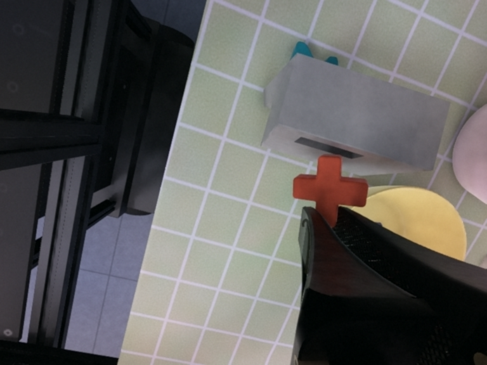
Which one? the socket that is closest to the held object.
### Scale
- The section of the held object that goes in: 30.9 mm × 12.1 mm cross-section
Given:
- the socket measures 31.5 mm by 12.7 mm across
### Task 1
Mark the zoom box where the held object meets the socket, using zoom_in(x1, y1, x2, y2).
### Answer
zoom_in(240, 110, 410, 280)
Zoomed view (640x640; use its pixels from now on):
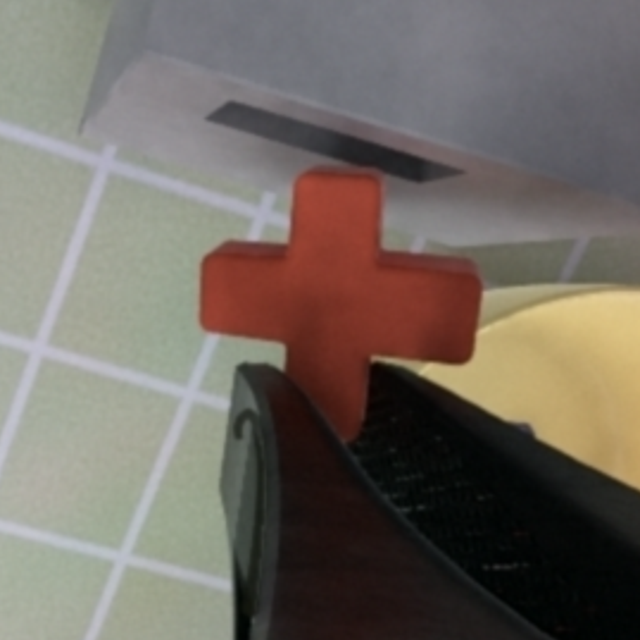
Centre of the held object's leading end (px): (341, 168)
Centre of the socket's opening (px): (330, 144)
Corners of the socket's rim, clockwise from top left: (201, 119), (231, 99), (472, 172), (417, 183)
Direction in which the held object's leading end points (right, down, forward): [-0.01, -0.98, -0.21]
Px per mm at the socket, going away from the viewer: 2.0
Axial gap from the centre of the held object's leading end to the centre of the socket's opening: 0.004 m
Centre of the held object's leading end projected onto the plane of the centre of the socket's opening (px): (350, 138)
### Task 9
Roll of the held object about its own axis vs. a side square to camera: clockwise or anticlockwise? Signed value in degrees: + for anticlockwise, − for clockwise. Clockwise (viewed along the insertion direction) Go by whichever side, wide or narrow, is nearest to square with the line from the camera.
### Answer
5
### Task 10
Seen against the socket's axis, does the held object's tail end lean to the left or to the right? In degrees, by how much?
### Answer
Right, 11°
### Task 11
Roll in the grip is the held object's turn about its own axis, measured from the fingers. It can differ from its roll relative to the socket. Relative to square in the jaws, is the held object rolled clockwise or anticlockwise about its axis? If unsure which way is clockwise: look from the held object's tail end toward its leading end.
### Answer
Anticlockwise
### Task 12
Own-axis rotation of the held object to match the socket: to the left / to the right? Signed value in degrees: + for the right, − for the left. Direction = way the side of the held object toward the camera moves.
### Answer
28
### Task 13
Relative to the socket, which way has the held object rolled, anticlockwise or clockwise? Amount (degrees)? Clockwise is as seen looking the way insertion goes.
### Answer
Anticlockwise, 28°
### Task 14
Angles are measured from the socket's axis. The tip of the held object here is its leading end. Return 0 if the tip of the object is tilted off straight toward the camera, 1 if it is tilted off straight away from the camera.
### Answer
0
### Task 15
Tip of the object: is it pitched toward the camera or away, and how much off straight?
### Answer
Toward, 18°
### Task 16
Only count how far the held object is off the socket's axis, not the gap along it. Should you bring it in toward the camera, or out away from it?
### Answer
Out away from it
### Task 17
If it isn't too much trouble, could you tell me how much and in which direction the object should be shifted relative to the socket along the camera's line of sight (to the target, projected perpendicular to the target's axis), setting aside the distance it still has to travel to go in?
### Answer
5 mm away from the camera
